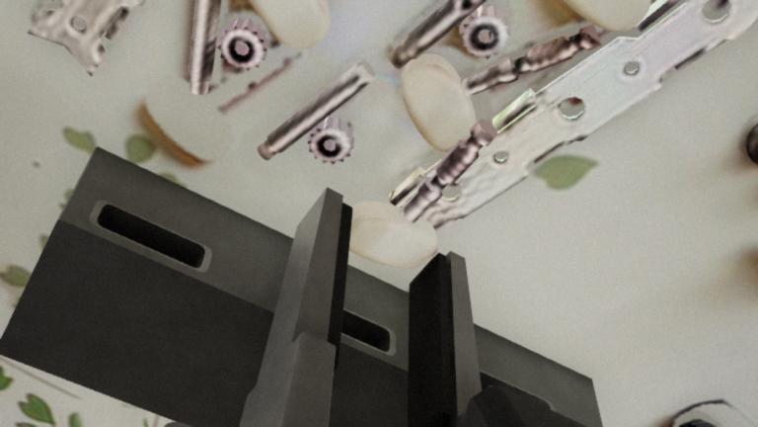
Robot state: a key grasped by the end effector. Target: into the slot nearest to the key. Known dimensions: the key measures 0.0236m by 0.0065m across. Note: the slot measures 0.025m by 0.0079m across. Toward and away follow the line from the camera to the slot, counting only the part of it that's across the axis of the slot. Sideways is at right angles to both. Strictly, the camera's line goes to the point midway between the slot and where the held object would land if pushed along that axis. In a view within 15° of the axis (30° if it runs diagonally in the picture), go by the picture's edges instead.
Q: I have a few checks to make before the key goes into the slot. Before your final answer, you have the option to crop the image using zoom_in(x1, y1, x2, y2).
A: zoom_in(150, 47, 530, 427)
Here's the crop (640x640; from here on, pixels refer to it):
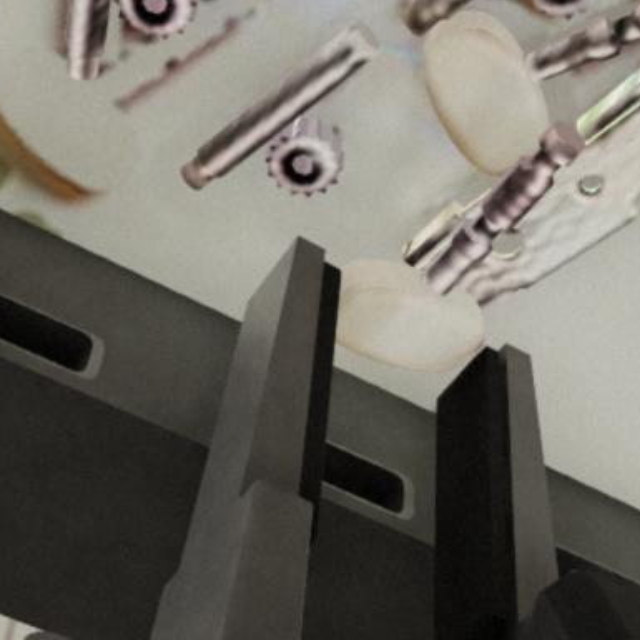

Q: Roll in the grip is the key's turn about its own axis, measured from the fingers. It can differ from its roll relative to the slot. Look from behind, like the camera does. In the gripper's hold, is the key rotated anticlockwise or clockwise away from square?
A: It's rotated anticlockwise by 13 degrees.

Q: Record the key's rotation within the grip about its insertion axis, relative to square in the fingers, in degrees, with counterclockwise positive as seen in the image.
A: +13°

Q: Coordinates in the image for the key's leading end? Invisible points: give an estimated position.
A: x=374, y=349

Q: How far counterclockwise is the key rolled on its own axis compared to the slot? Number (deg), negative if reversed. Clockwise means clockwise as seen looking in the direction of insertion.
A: 14

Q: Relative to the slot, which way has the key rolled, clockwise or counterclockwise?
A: Counterclockwise

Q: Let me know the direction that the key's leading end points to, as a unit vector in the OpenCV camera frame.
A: [-0.56, 0.64, 0.53]

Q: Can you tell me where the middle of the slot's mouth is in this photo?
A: x=330, y=464

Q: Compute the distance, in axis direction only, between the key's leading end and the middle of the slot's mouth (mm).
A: 22.3

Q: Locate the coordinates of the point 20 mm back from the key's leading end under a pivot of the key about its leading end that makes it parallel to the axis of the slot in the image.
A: x=455, y=247

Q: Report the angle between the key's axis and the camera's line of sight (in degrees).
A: 55

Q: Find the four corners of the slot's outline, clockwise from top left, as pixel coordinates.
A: x=256, y=410, x=404, y=477, x=403, y=516, x=251, y=449

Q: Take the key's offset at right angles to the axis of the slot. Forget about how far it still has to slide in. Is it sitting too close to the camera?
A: Yes

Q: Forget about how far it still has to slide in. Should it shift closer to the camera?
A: No

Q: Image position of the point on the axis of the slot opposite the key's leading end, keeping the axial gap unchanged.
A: x=411, y=364

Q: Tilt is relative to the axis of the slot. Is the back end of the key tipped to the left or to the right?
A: right

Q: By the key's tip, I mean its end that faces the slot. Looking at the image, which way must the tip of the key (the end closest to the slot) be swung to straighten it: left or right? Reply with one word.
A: right
